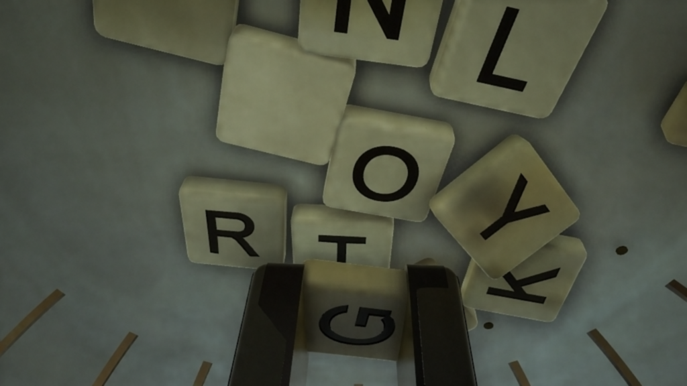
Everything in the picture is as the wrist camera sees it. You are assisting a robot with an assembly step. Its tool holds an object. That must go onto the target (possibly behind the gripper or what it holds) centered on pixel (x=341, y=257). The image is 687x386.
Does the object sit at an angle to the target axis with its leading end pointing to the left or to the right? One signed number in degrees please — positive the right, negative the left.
-1
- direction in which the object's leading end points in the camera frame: [0.04, -0.67, 0.74]
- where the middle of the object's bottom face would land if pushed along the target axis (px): (359,235)
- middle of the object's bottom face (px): (356,301)
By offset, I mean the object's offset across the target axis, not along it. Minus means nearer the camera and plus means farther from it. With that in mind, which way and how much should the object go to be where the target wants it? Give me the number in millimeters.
+6.1 mm
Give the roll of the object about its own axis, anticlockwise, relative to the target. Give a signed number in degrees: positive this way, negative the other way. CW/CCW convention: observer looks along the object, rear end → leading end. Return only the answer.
-7
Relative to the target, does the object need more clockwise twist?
No.
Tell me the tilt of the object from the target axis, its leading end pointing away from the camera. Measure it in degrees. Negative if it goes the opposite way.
-4
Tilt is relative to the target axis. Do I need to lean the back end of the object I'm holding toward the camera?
Yes.
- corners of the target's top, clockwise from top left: (289,217), (395,223), (387,293), (293,288)
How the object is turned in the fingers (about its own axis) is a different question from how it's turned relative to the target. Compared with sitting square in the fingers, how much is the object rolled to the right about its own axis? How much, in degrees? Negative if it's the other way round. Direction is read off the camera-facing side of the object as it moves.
+7
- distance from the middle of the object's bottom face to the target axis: 6.8 mm
